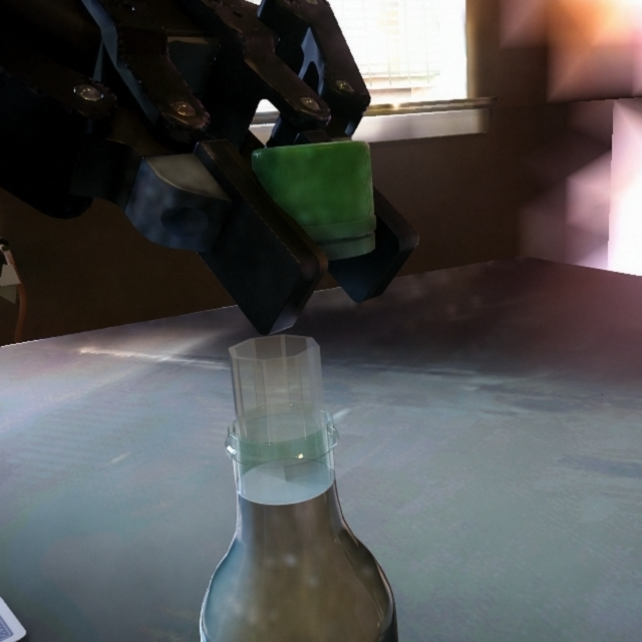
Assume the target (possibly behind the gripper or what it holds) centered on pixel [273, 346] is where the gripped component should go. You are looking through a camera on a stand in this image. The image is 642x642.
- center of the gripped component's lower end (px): [318, 252]
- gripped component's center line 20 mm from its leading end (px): [310, 158]
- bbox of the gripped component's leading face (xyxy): [261, 242, 374, 263]
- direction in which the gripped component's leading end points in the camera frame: [0.08, 0.96, 0.26]
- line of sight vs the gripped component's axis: 81°
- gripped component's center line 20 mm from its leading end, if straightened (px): [311, 158]
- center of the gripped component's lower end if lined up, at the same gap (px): [265, 258]
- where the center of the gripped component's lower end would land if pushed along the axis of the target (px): [324, 338]
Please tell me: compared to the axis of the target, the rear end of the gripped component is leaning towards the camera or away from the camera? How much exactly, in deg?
0°
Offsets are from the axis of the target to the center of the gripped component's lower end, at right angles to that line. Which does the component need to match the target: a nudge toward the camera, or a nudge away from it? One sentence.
It needs a nudge toward the camera.
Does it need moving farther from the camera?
No.
